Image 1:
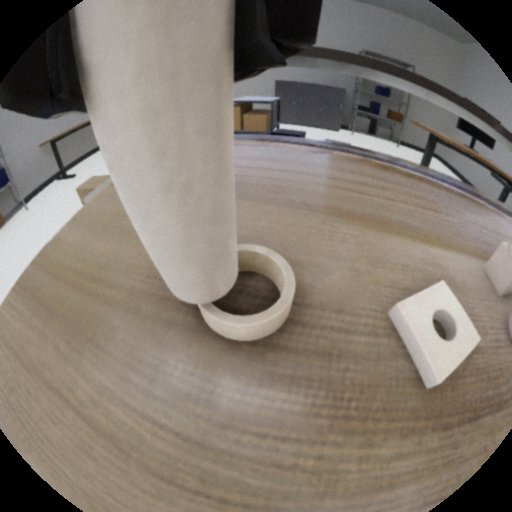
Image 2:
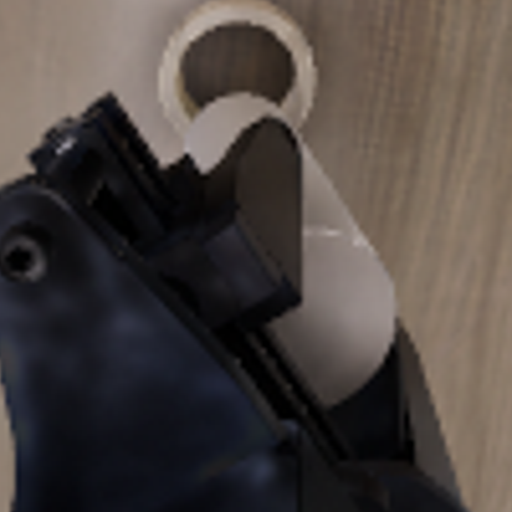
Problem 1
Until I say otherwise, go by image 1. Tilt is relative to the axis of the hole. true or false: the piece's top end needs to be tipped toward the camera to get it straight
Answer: false

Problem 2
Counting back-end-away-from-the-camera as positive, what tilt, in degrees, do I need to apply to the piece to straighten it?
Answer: 8 degrees

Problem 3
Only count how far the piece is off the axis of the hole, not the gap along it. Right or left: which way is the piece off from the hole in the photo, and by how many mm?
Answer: Left, 16.0 mm

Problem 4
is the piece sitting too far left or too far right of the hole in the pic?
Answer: too far left

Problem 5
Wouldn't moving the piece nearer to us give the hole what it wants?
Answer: Yes

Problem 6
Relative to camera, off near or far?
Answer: Far

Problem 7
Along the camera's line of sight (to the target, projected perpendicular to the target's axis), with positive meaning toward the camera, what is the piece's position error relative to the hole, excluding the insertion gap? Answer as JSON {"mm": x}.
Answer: {"mm": -5.2}
